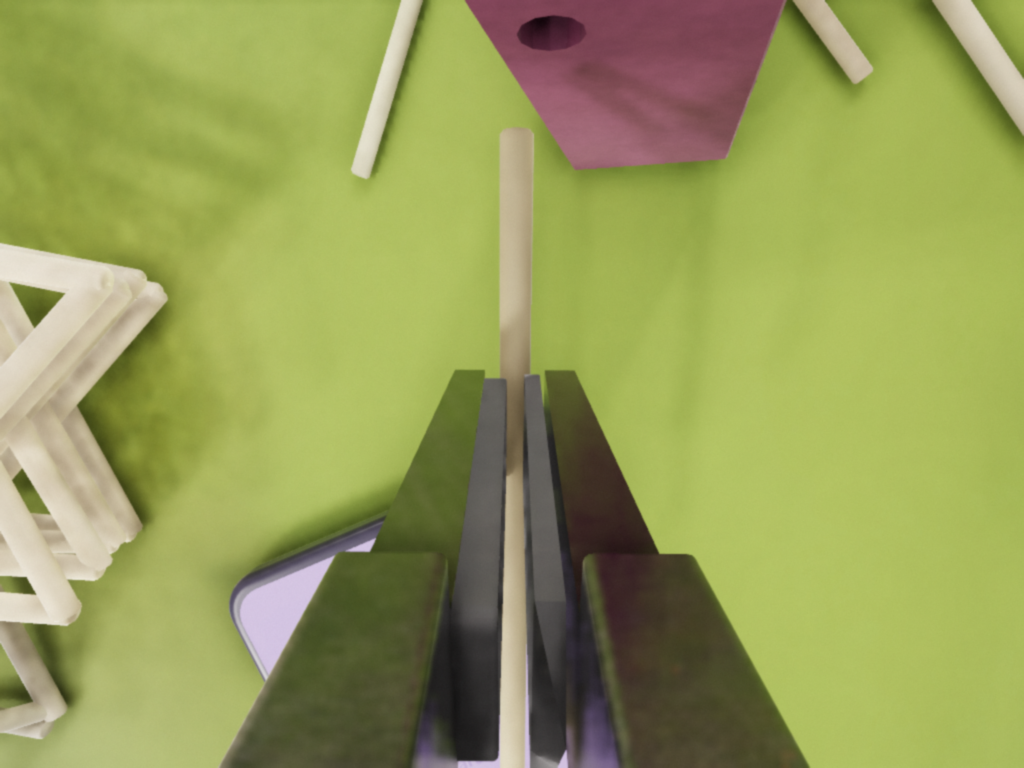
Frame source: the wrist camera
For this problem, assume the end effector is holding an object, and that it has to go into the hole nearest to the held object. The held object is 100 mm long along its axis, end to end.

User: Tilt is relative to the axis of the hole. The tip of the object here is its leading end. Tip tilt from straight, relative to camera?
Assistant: 7.4° toward the camera.
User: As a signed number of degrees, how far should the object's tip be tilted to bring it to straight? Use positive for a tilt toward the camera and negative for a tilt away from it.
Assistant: -7.4°
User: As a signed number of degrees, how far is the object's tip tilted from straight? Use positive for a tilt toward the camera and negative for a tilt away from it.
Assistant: +7.4°
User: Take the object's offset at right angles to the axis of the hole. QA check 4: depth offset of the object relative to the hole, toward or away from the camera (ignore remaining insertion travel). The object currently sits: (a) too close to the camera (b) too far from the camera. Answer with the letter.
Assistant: b
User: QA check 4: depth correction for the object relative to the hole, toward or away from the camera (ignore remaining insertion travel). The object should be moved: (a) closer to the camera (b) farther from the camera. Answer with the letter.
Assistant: a
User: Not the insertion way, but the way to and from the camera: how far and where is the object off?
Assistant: 1.9 mm too far from the camera
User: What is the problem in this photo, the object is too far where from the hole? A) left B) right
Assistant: A
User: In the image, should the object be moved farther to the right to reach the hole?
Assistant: Yes
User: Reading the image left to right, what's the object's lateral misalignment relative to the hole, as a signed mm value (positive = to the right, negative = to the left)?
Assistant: -4.1 mm
